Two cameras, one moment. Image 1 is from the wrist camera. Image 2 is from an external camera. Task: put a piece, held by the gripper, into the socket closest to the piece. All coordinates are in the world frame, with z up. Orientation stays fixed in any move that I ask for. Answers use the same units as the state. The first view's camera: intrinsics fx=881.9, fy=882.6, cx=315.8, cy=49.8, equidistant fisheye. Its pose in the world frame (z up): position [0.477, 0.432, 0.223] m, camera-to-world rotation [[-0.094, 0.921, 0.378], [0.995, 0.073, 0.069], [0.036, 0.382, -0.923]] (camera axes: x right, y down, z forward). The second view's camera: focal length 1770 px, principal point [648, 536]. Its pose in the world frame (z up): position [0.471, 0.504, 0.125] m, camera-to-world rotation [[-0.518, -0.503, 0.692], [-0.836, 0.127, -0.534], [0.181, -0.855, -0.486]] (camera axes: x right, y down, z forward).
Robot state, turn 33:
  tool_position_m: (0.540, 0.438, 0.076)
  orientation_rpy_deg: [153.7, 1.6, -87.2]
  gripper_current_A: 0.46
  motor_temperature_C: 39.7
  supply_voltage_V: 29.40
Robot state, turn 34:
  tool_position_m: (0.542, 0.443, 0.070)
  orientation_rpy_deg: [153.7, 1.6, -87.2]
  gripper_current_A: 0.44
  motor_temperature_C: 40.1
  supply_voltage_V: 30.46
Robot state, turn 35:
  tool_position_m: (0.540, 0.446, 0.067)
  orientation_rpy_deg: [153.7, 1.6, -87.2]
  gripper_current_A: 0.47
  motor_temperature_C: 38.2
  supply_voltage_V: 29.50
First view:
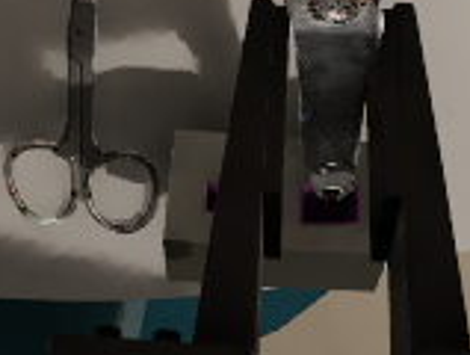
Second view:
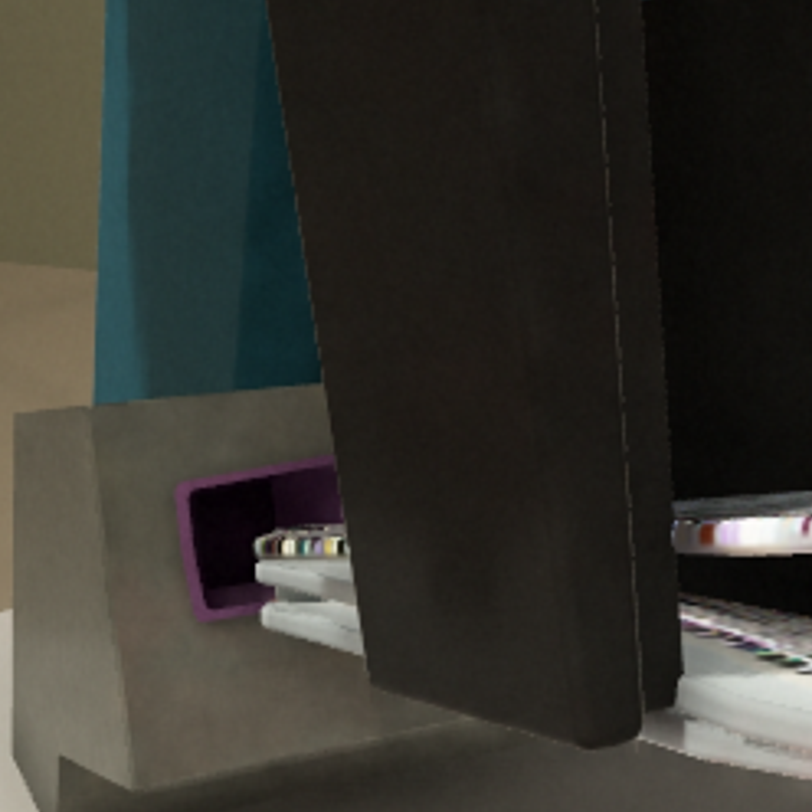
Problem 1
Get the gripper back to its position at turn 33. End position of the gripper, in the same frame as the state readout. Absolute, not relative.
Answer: (0.540, 0.438, 0.076)
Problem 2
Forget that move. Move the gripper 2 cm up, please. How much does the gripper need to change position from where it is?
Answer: (0.000, 0.000, 0.020)
